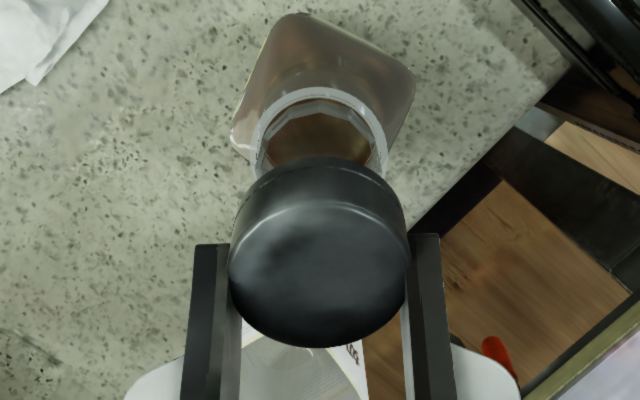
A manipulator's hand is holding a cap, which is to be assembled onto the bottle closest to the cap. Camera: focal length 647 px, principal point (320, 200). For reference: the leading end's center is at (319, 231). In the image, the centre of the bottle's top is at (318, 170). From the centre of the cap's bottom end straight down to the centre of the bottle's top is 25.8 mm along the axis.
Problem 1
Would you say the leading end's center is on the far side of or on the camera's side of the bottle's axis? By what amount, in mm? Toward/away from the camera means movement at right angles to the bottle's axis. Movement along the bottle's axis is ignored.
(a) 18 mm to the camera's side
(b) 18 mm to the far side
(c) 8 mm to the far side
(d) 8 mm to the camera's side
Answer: c
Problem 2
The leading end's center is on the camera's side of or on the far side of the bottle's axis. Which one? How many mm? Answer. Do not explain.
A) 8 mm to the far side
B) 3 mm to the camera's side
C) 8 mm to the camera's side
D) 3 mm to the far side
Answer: A
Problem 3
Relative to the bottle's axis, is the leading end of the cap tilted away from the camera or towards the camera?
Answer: towards
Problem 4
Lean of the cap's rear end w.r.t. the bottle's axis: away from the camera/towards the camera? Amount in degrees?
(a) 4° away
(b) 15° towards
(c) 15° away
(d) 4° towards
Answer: c
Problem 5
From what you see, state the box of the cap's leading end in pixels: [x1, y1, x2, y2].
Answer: [233, 155, 404, 297]
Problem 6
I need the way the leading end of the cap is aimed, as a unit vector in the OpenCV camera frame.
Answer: [0.01, -0.52, 0.85]
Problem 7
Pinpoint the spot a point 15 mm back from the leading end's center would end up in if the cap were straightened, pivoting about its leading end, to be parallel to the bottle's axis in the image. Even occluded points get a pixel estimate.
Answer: (318, 255)
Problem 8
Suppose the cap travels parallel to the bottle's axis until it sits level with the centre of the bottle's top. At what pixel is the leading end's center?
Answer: (320, 198)
